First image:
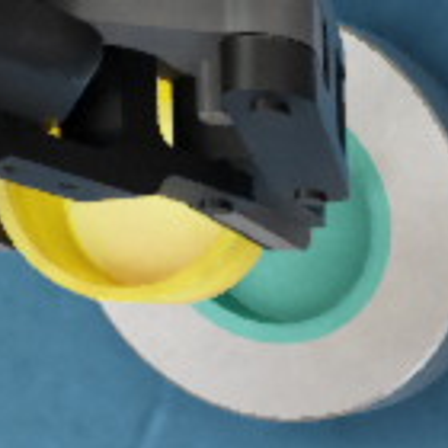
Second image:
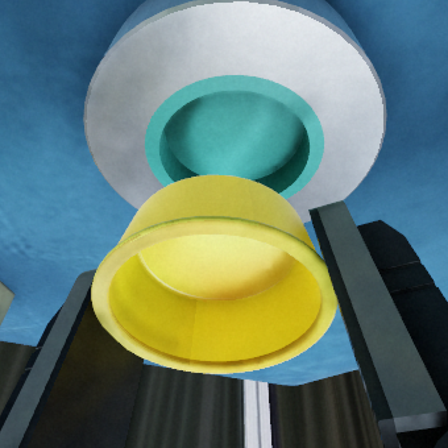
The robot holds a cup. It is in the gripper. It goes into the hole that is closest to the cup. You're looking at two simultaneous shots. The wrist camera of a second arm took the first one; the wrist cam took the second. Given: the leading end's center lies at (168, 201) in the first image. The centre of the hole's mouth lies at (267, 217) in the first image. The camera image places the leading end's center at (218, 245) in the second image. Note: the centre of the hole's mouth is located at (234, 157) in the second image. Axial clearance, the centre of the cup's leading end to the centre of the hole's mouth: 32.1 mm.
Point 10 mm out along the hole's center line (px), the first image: (244, 215)
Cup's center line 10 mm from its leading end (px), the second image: (216, 278)
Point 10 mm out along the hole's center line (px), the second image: (234, 180)
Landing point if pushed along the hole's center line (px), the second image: (221, 156)
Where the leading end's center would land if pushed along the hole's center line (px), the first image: (249, 209)
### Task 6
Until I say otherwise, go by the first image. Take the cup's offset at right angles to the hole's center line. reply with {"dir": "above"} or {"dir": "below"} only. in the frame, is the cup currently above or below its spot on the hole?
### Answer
{"dir": "above"}
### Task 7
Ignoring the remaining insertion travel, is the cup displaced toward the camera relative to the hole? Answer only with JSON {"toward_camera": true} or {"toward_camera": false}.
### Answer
{"toward_camera": false}
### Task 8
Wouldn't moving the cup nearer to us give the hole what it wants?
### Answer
Yes
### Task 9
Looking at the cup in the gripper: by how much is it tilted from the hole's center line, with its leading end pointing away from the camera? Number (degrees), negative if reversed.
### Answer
+4
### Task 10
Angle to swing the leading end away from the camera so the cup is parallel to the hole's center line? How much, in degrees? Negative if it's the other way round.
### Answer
-4
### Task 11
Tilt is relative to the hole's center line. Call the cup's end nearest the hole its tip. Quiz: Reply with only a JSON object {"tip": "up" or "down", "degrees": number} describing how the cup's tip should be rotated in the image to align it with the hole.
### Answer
{"tip": "up", "degrees": 12}
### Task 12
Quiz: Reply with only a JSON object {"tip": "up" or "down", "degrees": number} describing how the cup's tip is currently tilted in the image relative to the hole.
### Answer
{"tip": "down", "degrees": 12}
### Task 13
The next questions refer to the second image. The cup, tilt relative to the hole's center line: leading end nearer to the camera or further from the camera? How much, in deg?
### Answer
13° further
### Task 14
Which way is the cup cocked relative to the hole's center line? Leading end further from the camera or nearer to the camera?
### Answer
Further
